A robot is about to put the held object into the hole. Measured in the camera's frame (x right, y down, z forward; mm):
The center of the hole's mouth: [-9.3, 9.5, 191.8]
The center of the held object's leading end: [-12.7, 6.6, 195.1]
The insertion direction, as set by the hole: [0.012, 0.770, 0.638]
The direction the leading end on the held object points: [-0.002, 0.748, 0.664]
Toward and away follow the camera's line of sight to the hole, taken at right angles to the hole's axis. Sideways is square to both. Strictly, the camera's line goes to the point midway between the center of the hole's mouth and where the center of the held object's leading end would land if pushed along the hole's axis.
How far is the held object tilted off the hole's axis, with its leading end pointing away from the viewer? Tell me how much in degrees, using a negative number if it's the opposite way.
2

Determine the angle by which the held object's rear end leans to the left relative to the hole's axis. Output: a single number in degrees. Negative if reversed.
-1

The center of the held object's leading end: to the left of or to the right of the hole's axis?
Left

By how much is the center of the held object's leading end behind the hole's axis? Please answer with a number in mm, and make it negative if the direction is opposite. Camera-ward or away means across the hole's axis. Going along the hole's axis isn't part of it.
4.6
